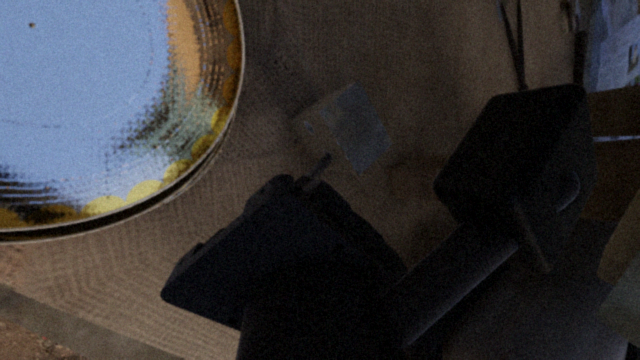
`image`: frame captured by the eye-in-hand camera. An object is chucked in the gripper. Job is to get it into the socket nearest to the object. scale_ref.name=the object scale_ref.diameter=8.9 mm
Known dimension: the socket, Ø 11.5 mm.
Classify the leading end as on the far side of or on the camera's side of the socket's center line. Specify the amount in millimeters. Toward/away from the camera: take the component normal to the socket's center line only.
Can't tell exactly from this view: probably between 6.0 mm to the camera's side and 6.0 mm to the far side. I'd look again from closer, or from another side.
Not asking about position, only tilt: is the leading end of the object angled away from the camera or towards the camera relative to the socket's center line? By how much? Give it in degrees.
Away, 9°
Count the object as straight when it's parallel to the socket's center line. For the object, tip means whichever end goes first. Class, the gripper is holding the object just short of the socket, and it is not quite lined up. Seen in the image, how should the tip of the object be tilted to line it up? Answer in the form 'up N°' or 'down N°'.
down 4°
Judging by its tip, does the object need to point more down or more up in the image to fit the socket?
down
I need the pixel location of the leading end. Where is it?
[327, 159]
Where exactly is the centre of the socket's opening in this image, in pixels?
[328, 155]
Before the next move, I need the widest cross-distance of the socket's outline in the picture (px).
13 px
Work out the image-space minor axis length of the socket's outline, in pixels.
4 px
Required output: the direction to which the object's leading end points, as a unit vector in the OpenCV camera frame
[0.64, -0.67, 0.39]
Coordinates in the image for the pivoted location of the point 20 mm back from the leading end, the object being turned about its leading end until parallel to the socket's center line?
[311, 173]
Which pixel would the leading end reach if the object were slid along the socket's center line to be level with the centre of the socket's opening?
[330, 157]
